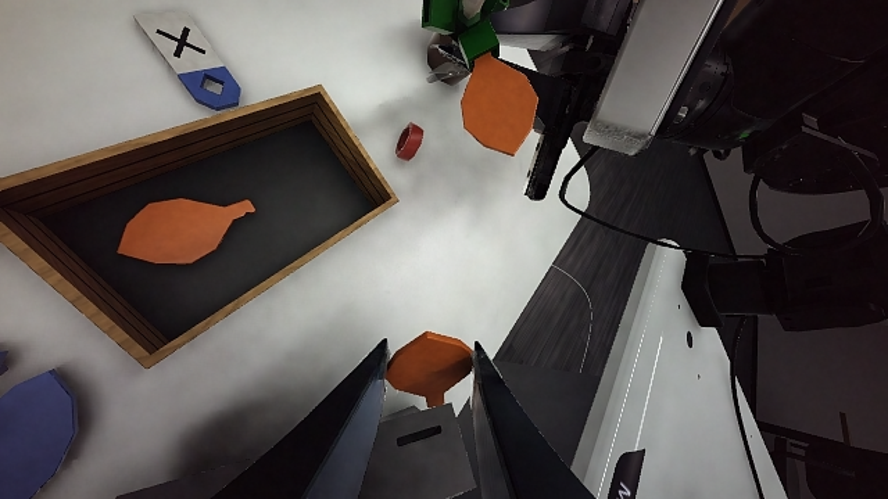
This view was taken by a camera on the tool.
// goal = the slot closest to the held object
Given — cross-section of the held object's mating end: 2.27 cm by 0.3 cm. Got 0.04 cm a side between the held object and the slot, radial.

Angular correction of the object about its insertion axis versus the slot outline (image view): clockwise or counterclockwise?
counterclockwise
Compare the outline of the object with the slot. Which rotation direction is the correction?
Counterclockwise
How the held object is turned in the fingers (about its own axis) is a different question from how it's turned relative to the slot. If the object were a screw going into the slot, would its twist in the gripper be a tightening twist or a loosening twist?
It would be a loosening twist of 12 degrees.
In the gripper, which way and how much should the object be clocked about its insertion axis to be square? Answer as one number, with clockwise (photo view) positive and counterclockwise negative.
12°
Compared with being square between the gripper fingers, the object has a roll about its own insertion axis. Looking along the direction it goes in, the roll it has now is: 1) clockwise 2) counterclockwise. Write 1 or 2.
2
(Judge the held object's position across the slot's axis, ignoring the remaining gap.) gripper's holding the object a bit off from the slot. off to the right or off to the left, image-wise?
to the right
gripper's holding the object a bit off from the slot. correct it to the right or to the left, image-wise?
to the left
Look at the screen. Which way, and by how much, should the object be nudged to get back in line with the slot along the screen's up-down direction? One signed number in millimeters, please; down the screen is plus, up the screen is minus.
+6.0 mm
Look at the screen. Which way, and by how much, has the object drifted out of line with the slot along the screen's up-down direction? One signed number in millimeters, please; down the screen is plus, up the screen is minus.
-6.0 mm
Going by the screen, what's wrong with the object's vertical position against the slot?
It's high
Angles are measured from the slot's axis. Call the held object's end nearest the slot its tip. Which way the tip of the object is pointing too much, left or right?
It points too much to the right.
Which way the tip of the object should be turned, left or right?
It should be turned to the left.
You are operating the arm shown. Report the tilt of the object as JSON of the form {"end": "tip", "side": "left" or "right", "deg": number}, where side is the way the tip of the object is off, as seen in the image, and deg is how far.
{"end": "tip", "side": "right", "deg": 15}
